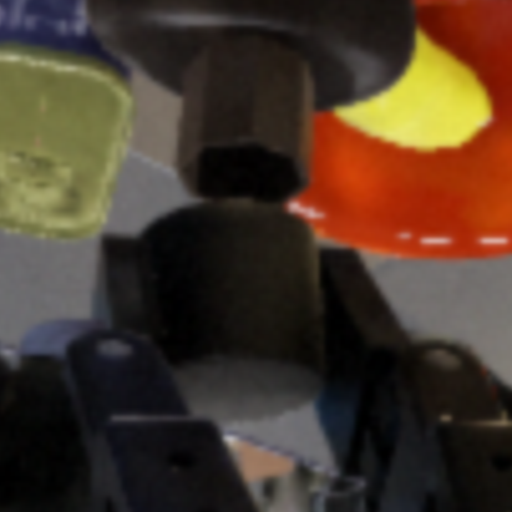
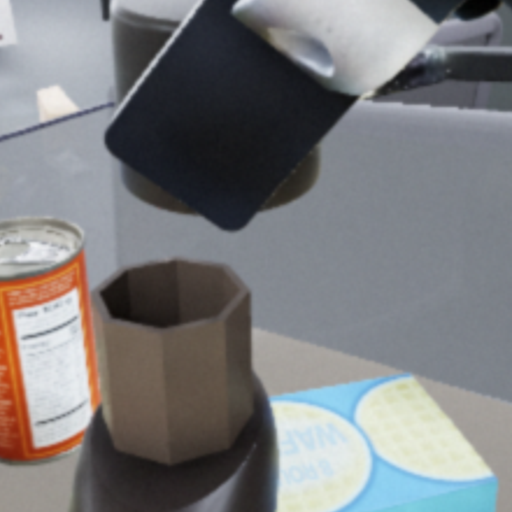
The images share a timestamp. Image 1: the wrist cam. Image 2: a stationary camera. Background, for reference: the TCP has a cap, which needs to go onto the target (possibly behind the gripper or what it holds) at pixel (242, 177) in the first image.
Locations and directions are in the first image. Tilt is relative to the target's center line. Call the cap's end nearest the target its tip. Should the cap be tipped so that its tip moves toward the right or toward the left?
Its tip should move toward the right.
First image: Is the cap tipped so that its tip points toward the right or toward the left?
Its tip points toward the left.
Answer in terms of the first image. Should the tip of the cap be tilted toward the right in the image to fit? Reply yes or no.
yes
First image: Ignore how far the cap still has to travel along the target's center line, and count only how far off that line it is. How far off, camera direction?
9.0 mm too close to the camera.
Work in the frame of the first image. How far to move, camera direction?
9.0 mm away from the camera.
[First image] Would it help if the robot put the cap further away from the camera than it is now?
Yes
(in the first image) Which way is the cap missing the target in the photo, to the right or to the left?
It's missing it to the left.
